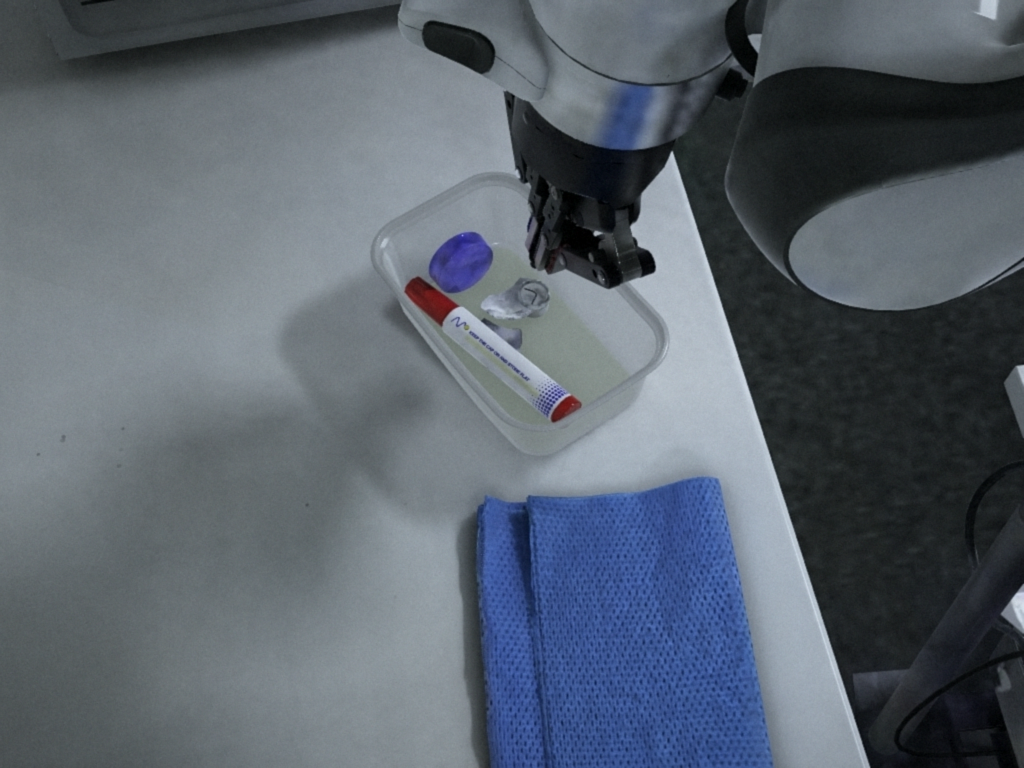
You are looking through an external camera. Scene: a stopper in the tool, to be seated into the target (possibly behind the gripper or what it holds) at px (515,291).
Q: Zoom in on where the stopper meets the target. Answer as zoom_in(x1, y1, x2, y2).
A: zoom_in(270, 0, 900, 630)
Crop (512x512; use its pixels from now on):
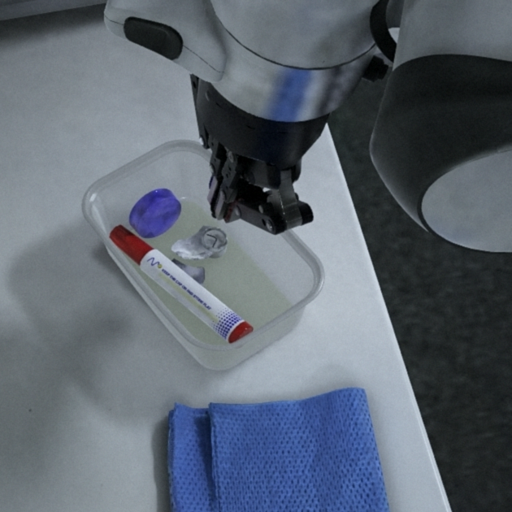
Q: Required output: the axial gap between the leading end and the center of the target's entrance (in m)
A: 0.0235 m
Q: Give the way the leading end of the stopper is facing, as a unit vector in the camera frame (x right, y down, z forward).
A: [-0.18, 0.42, 0.89]
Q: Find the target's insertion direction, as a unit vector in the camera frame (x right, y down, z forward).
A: [0.04, 0.54, 0.84]
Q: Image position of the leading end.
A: x=215, y=215
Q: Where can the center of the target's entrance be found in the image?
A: x=199, y=237
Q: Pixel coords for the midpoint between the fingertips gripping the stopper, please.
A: x=225, y=206
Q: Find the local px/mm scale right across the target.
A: 1.4
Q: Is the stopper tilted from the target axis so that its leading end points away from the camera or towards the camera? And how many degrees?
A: Unclear from this view: somewhere between 20.0° towards and 22.0° away. I'd look again from closer, or from another side.
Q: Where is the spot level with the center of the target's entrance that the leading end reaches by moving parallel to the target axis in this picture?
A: x=216, y=236
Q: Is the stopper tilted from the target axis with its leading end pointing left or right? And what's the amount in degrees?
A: Hard to tell from this view: somewhere between 18.0° left and 24.0° right. I'd look again from closer, or from another side.
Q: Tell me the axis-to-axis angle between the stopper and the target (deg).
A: 14.5°
